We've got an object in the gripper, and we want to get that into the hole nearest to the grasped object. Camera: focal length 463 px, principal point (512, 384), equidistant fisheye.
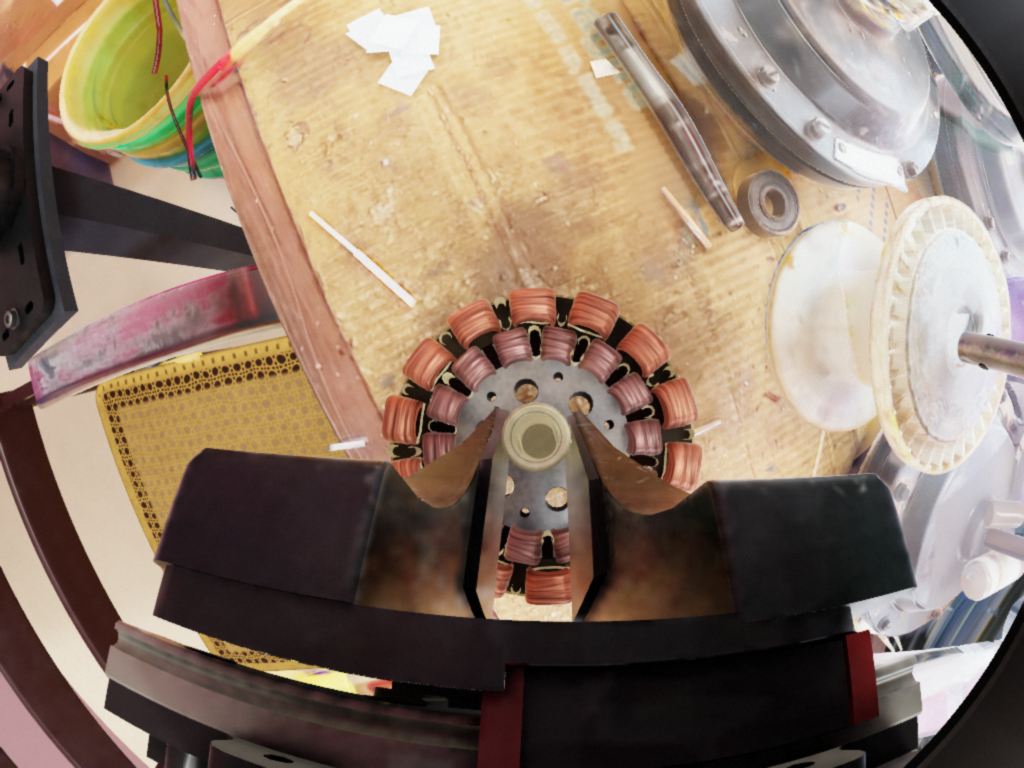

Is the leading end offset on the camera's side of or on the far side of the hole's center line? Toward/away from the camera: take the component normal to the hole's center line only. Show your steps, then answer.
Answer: Leading end at (964, 346), hole at (961, 337)
Gap along the axis ≈ 3.5 mm
Pushed straight in, it lands at (958, 345)
Its miss has a component of 2.5 px towards the camera
Scale that way ≈ 0.98 px/mm
Offset = 2.5 / 0.98 = 2.6 mm
Final answer: camera's side
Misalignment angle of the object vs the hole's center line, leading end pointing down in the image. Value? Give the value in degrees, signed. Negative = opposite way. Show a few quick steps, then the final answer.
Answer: Leading end at (964, 346)
30 mm back along its center line: (1015, 358)
If it were straight, that would be at (1017, 354)
The difference has a component of 4.6 px down in the image
At about 2.51 px/mm, that's 4.6 / 2.51 = 1.8 mm
Its back end leans asin(1.8 / 30) = 3° that way, so its leading end points up in the image
Final answer: -3
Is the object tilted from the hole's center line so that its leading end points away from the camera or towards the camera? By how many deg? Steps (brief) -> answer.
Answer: Leading end at (964, 346)
30 mm back along its center line: (1015, 358)
If it were straight, that would be at (1017, 354)
The difference has a component of 1.2 px towards the camera
At about 0.82 px/mm, that's 1.2 / 0.82 = 1.5 mm
Its back end leans asin(1.5 / 30) = 3° that way, so its leading end points away from the camera
Final answer: 3° away
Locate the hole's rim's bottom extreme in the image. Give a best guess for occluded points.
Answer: (959, 367)
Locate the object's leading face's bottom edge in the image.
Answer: (962, 362)
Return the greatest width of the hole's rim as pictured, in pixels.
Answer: 61
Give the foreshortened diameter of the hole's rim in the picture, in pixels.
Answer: 26
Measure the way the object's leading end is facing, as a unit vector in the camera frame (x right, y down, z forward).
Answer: [-0.02, -0.21, 0.98]
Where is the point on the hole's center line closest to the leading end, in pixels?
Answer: (967, 338)
